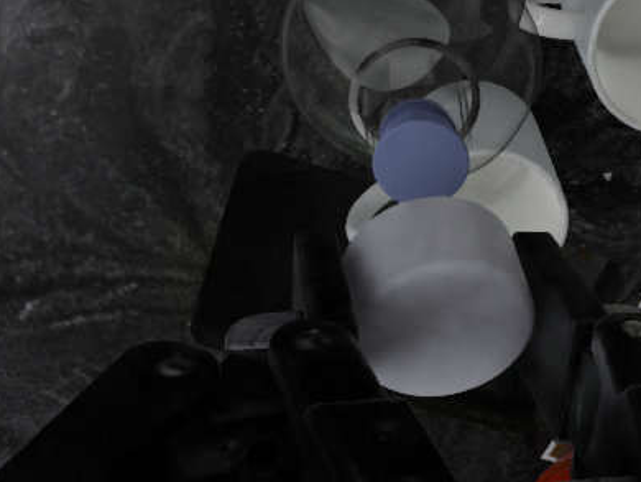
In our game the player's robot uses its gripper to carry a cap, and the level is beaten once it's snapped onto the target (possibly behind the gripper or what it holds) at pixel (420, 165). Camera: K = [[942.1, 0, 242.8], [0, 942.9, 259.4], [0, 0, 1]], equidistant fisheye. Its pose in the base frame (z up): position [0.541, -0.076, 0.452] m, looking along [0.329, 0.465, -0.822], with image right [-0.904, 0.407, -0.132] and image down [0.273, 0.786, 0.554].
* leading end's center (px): [427, 267]
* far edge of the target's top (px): [423, 208]
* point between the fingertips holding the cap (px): [427, 278]
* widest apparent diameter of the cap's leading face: 177 px
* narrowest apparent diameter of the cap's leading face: 132 px
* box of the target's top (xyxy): [372, 120, 469, 207]
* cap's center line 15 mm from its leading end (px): [442, 325]
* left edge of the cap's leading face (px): [340, 280]
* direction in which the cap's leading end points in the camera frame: [-0.02, -0.64, 0.77]
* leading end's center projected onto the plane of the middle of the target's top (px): [422, 173]

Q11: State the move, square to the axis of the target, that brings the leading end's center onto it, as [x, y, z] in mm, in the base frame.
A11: [-0.3, -1.8, 0.0]

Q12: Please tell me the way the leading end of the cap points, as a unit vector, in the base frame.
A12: [0.10, -0.15, -0.98]

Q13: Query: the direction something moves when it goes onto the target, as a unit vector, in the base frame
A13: [0.00, 0.00, -1.00]

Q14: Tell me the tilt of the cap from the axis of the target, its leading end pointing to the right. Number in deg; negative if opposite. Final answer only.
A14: -8

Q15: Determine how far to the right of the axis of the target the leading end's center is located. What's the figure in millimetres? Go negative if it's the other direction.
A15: 0.2

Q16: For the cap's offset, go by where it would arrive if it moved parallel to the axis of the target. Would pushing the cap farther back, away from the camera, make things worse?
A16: Yes

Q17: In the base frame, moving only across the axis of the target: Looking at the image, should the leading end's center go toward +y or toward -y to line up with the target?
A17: -y

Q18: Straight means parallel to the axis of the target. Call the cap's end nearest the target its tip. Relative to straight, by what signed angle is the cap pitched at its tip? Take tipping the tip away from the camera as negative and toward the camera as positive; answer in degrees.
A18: +7°

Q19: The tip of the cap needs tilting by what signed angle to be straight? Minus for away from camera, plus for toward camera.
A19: -7°
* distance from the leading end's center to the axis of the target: 1.9 mm
